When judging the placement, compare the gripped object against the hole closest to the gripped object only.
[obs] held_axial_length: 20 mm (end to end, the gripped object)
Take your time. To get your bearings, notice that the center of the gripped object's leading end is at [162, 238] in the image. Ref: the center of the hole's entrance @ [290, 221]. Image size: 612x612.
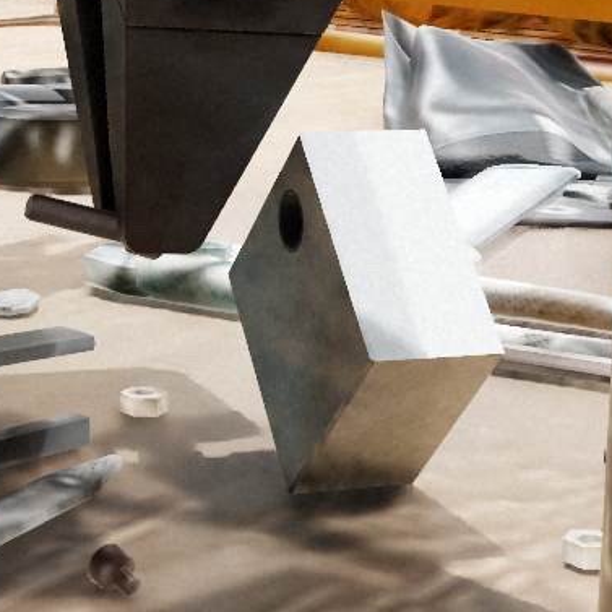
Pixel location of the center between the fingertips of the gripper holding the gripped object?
[156, 246]
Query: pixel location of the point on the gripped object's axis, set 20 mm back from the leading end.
[29, 206]
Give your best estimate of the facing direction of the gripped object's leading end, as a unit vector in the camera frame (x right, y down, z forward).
[0.91, 0.25, 0.34]
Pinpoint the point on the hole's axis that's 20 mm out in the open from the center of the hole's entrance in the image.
[160, 225]
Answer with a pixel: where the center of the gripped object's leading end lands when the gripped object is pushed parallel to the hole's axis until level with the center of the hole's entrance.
[290, 233]
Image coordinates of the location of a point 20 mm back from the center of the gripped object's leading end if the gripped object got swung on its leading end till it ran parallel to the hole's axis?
[25, 243]
